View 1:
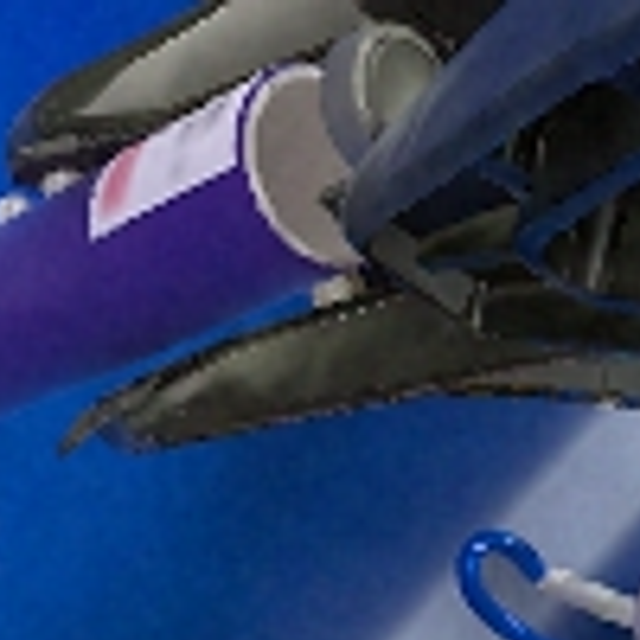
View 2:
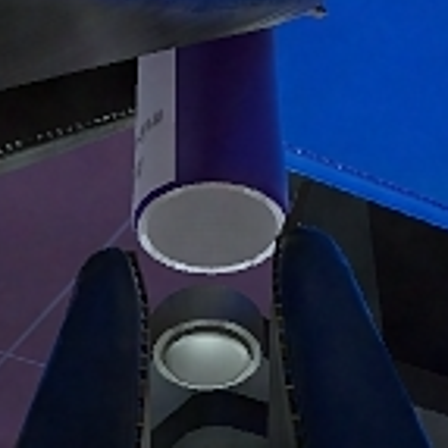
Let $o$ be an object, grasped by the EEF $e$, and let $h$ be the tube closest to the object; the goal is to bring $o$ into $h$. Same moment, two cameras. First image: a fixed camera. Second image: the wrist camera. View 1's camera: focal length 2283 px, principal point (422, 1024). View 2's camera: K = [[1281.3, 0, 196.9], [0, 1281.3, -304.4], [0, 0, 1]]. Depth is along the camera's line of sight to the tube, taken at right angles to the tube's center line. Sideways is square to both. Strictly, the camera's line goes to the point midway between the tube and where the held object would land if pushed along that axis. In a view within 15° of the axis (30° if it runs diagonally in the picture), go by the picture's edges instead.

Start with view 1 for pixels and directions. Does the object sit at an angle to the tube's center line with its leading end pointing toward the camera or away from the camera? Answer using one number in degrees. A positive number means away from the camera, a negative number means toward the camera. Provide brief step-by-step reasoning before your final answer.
If it were straight, the object would be seen about 44° from end-on
It's seen about 47° from end-on
Its tail end leans 47 - 44 = 3° away from the camera, so its leading end points toward the camera
Answer: -3
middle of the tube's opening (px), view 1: (323, 167)
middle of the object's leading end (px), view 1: (370, 110)
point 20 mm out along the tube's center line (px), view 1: (537, 54)
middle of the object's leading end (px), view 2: (206, 319)
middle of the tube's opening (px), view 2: (212, 228)
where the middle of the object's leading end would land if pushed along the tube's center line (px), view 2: (206, 240)
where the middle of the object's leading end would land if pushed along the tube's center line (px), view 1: (303, 147)
